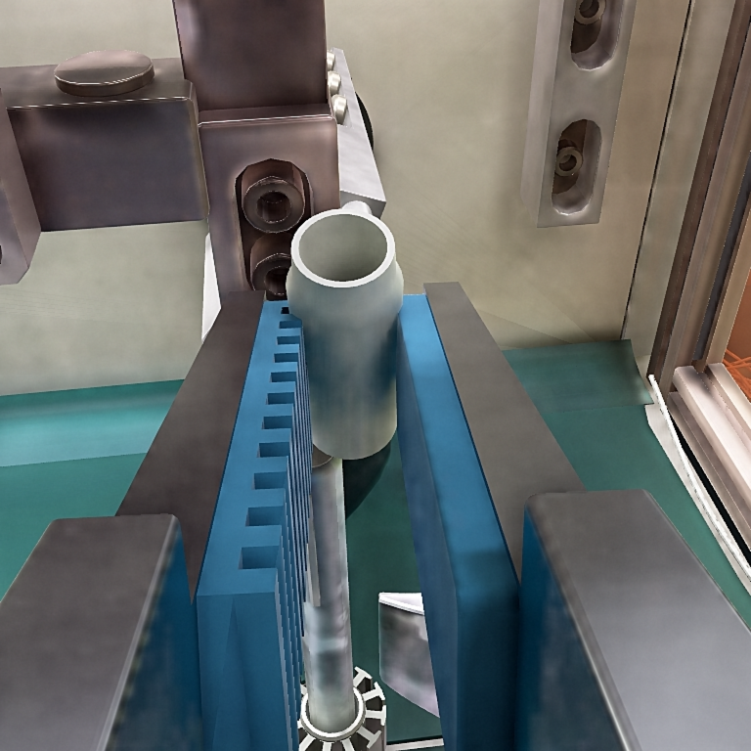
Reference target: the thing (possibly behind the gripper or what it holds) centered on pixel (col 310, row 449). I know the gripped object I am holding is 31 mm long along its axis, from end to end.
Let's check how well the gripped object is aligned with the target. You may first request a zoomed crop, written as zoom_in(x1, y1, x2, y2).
zoom_in(130, 180, 530, 580)
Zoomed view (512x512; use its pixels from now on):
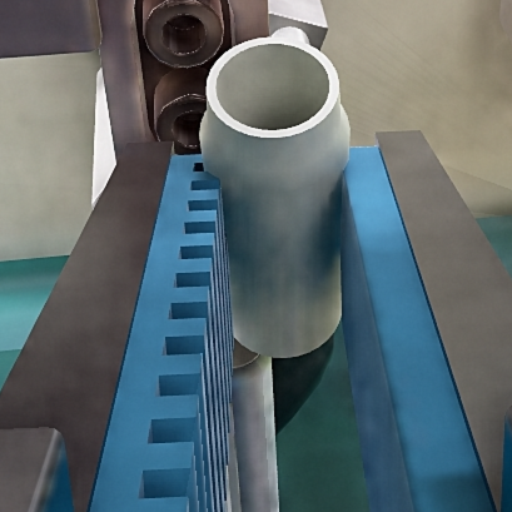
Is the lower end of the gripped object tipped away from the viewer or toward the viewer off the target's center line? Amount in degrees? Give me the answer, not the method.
18 degrees away
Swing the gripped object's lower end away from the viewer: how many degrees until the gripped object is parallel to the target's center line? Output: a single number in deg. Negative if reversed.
-18
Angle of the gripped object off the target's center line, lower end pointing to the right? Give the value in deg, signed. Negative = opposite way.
1
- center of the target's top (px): (231, 344)
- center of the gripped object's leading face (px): (282, 307)
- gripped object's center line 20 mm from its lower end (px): (276, 176)
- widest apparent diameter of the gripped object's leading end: 120 px
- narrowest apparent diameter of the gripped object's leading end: 103 px
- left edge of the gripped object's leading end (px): (222, 311)
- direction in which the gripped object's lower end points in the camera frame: [0.00, 0.54, 0.84]
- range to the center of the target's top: 10.6 cm
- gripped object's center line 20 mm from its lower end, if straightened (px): (275, 123)
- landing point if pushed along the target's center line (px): (284, 340)
